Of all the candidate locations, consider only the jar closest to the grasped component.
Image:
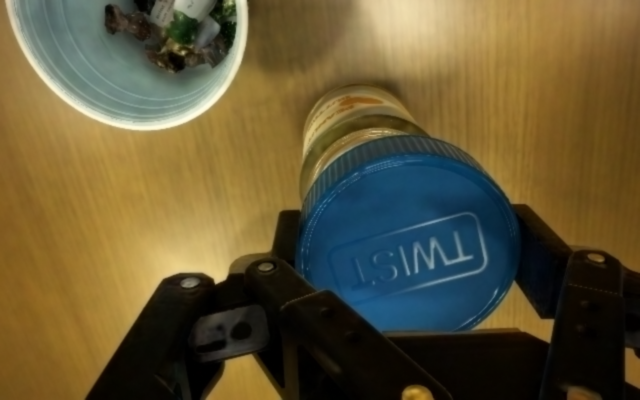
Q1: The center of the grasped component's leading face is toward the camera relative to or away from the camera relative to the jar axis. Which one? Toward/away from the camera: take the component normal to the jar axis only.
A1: toward
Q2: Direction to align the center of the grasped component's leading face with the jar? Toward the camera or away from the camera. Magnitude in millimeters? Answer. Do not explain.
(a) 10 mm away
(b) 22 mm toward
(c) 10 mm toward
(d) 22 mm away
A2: a
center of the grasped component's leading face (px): (399,233)
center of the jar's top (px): (379,206)
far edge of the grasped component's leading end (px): (425,313)
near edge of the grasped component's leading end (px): (368,140)
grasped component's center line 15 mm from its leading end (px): (406,254)
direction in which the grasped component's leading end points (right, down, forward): [0.01, -0.38, 0.92]
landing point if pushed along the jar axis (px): (381,184)
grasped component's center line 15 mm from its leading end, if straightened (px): (407,254)
